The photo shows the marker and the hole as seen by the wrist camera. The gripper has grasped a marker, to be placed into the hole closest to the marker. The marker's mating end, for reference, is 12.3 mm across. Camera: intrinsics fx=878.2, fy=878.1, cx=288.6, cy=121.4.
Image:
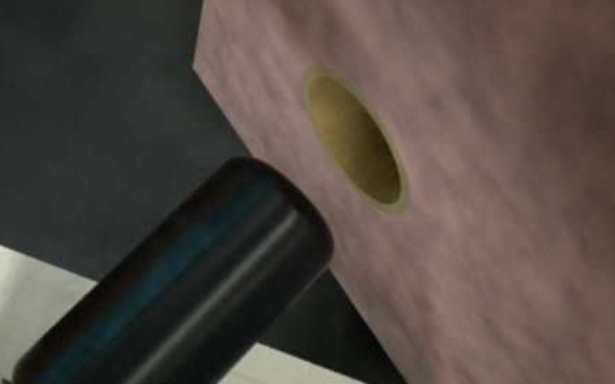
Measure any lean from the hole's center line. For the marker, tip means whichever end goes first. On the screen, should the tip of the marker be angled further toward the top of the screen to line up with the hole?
No

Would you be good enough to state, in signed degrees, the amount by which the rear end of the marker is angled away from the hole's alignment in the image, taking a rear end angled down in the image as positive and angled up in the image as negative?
+12°

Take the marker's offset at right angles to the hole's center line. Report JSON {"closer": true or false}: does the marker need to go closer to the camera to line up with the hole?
{"closer": false}

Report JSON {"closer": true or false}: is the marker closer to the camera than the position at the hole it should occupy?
{"closer": true}

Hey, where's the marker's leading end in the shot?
(290, 198)

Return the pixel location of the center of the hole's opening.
(352, 141)

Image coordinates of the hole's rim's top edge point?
(313, 78)

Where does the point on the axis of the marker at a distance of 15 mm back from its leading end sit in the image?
(162, 328)

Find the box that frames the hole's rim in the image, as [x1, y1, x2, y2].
[309, 76, 400, 204]

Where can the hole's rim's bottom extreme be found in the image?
(393, 204)

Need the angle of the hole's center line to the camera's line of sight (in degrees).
69°

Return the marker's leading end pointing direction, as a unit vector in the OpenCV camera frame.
[0.68, -0.66, 0.30]

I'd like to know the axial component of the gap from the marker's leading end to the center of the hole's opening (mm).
12 mm

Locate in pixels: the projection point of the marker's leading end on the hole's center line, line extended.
(258, 201)

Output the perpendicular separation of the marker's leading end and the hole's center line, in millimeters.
10 mm
